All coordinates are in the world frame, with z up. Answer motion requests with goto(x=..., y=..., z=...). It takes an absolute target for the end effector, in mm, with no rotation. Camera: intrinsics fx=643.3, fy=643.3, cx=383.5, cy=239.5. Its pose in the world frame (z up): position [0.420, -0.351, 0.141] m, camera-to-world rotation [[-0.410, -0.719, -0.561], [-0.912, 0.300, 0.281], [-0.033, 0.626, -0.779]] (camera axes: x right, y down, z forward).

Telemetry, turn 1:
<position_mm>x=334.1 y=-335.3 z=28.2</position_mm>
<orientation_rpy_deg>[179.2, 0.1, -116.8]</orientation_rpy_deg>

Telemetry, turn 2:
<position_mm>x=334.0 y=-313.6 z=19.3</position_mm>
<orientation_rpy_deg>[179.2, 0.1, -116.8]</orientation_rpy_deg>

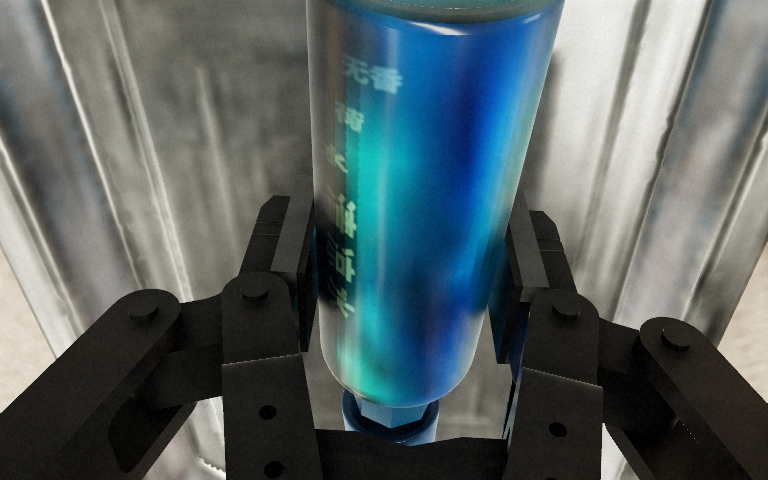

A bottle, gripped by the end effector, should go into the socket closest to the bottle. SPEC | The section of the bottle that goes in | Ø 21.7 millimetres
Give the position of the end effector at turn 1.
x=334.1 y=-335.3 z=28.2
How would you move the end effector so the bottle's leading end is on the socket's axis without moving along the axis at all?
goto(x=334.2, y=-313.1, z=17.6)
